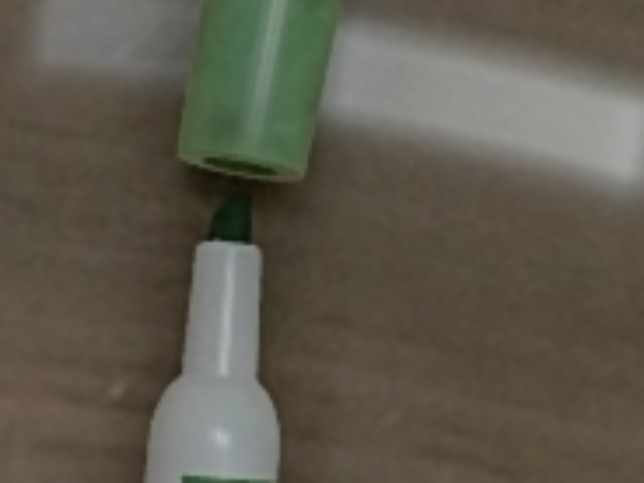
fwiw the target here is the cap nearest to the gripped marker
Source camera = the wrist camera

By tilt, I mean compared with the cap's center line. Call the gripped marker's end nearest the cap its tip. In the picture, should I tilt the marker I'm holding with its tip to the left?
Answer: No
